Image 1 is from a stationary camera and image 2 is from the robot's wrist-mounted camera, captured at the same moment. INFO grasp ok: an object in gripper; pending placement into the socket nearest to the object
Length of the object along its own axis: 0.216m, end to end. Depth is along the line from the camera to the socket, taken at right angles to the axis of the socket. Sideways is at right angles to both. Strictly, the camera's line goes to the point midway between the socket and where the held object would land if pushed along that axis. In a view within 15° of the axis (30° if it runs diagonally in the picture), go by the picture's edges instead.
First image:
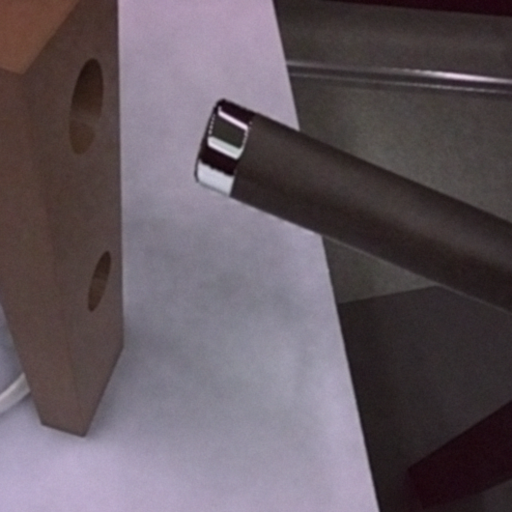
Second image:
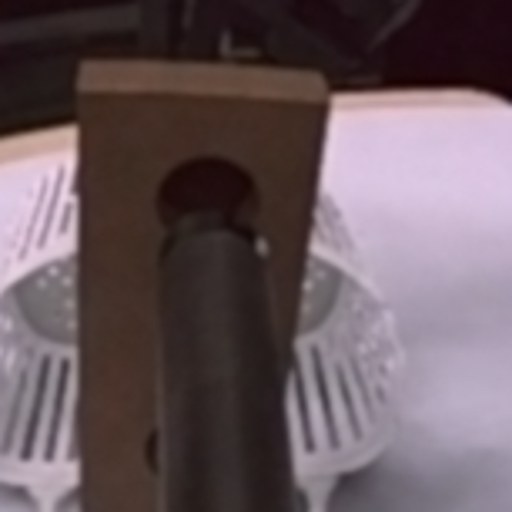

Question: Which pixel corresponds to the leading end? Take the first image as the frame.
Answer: [204, 139]

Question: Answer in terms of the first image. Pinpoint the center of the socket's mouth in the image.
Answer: [87, 108]

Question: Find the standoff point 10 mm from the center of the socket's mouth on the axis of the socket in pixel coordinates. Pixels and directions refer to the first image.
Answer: [130, 121]

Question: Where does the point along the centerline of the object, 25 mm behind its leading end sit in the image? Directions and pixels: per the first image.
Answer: [309, 180]

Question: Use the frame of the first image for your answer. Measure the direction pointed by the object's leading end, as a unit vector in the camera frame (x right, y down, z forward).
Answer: [-0.94, -0.33, -0.10]

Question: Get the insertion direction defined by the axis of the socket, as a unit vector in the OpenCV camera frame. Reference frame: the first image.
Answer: [-0.96, -0.29, -0.03]

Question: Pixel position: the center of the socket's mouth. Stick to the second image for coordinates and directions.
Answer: [208, 202]

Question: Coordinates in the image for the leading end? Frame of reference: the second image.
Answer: [211, 253]

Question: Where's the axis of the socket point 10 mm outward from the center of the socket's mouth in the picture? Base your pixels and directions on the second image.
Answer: [210, 223]

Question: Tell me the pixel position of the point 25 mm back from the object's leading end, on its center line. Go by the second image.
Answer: [218, 333]

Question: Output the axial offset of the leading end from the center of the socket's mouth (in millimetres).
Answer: 27.4

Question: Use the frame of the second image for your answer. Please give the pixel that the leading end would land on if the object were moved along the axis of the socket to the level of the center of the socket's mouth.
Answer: [204, 192]

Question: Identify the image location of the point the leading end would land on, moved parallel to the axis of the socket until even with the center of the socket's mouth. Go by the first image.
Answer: [85, 101]

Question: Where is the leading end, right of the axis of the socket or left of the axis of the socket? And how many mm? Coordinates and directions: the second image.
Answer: 0.4 mm left

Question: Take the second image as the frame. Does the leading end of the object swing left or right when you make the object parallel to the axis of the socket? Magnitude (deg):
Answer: 1° left

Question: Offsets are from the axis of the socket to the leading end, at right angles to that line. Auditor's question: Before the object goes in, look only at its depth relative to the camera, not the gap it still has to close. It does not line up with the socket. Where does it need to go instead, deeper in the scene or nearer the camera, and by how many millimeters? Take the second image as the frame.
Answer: Deeper in the scene, 2.3 mm

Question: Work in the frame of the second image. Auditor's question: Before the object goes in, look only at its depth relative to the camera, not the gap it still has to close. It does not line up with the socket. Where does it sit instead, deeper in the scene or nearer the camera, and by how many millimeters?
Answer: Nearer the camera, 2.3 mm

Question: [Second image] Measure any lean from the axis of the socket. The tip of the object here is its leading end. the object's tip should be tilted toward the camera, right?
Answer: no

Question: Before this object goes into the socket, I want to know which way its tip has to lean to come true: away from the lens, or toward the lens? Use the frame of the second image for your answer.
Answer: Away from the lens

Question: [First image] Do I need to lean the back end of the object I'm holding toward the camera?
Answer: Yes.

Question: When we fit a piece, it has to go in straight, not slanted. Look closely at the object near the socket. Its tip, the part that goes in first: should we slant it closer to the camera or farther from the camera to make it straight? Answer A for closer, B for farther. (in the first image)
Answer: B

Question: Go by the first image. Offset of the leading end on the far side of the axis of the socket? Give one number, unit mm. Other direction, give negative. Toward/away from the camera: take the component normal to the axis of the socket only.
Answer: -2.0
